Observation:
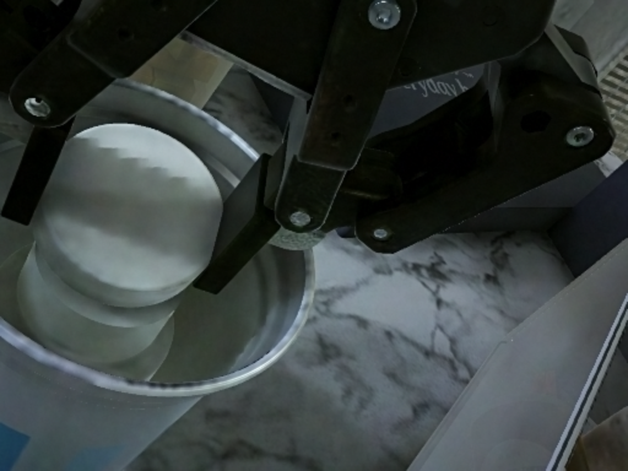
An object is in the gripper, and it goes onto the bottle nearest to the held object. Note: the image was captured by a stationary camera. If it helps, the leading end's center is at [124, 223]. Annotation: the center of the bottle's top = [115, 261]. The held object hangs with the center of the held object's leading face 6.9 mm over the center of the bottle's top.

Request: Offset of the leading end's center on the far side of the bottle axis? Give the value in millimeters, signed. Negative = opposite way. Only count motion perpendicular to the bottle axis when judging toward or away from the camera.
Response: +7

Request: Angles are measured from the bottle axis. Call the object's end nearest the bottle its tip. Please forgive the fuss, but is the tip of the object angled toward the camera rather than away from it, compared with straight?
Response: No
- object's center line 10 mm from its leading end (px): [135, 207]
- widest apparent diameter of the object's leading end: 182 px
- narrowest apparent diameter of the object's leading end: 157 px
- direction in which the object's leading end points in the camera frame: [-0.48, 0.38, 0.79]
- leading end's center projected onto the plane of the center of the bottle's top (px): [115, 239]
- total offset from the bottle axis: 8 mm
